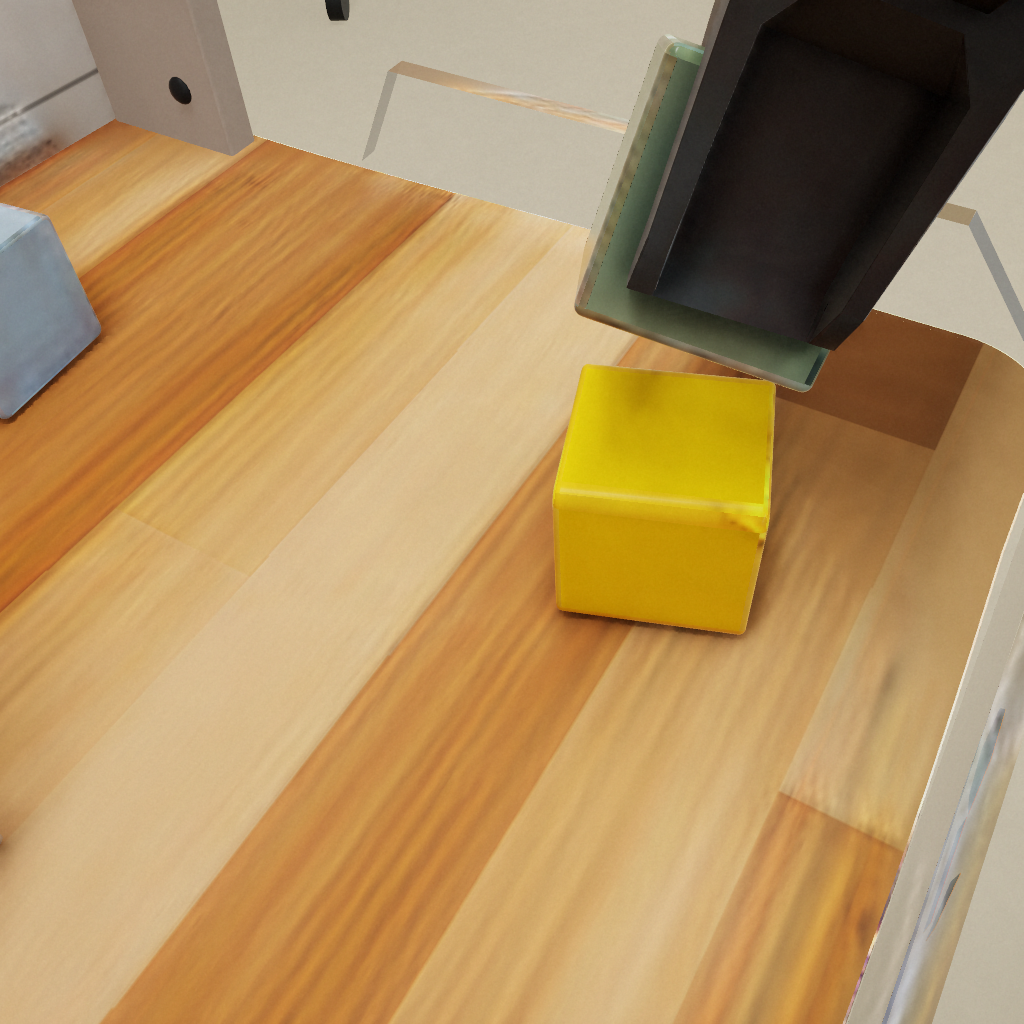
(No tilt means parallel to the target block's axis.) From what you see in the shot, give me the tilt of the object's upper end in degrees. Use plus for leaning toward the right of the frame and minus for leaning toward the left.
16.9°
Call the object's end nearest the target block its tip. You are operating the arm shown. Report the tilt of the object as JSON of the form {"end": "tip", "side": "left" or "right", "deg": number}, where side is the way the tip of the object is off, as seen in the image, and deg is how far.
{"end": "tip", "side": "left", "deg": 16.9}
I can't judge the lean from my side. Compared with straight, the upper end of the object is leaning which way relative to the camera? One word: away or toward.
away
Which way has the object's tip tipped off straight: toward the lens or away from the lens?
Toward the lens, by 24.3°.
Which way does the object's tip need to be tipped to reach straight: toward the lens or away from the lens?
Away from the lens, by 24.3°.
